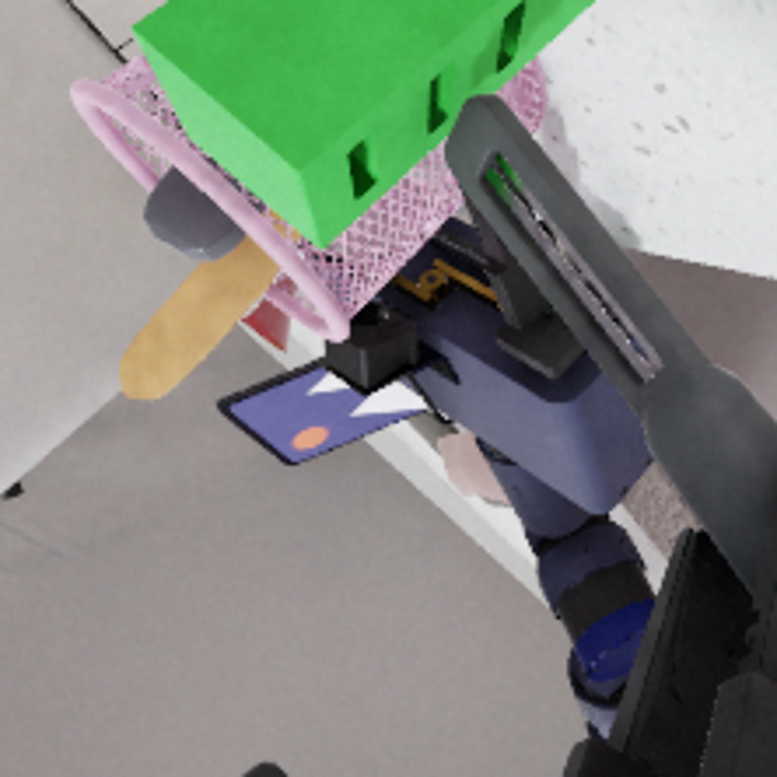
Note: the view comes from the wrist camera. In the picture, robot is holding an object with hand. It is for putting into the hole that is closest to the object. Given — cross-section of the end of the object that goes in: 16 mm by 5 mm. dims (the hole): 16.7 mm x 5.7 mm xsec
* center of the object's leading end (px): [463, 120]
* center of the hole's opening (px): [440, 100]
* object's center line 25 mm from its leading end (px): [553, 236]
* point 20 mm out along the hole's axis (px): [533, 182]
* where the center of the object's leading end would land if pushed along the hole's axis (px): [440, 100]
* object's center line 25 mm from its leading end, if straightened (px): [578, 222]
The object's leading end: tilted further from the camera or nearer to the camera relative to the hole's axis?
further
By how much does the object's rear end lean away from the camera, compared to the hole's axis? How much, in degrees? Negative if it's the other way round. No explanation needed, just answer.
-13
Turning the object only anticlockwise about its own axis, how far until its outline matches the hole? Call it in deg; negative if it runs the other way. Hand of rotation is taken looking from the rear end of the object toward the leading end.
+27
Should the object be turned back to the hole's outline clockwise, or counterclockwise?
counterclockwise
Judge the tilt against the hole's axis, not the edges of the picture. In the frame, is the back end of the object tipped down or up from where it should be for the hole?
down
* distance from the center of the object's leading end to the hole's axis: 0 mm
